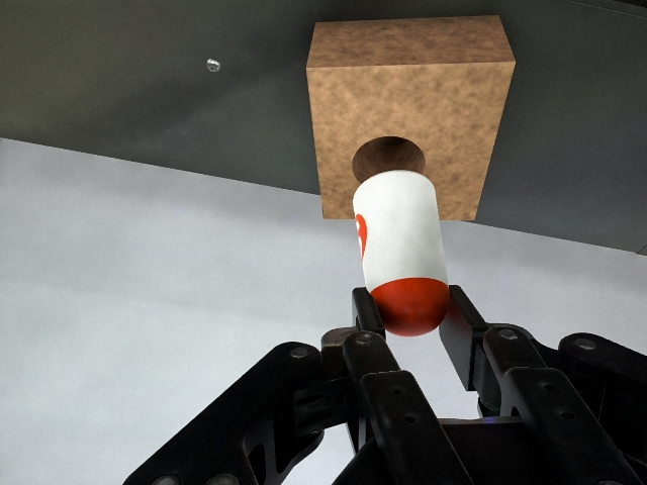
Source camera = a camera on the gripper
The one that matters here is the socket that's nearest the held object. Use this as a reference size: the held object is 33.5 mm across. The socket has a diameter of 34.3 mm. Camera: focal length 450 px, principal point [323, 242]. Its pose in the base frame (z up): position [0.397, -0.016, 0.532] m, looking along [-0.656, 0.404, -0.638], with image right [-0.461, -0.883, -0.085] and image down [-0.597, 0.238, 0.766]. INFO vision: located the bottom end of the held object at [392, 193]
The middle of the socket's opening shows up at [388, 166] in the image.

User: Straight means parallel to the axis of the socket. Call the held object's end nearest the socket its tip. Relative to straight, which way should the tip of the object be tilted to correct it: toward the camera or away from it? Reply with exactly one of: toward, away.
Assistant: away
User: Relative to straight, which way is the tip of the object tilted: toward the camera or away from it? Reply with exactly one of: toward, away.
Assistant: toward
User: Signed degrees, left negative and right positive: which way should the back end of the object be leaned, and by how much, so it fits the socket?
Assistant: -6°
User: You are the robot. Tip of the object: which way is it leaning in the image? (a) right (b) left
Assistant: b
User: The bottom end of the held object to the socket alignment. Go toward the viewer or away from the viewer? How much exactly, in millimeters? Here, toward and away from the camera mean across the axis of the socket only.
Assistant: 9.5 mm away
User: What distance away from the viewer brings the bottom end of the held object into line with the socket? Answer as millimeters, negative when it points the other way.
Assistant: +9.5
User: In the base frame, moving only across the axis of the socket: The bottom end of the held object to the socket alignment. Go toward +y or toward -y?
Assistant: +y
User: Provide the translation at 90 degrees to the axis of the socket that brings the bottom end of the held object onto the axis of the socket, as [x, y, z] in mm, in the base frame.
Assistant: [-8.2, 5.0, 0.0]
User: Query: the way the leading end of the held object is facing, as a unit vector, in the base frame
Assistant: [0.18, 0.04, -0.98]
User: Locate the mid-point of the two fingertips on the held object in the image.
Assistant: [404, 309]
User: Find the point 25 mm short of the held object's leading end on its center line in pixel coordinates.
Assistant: [400, 244]
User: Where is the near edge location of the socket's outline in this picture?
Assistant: [387, 136]
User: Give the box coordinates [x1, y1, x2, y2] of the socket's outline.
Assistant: [351, 136, 425, 192]
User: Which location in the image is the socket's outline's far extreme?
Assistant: [388, 192]
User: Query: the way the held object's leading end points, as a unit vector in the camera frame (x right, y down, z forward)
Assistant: [-0.04, -0.85, 0.52]
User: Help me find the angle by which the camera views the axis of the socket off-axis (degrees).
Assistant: 40
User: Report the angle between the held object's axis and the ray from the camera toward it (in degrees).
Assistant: 53
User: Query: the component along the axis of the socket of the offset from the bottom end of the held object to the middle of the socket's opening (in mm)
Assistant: 28.5
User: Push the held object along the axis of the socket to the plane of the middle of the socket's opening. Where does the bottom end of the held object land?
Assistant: [392, 149]
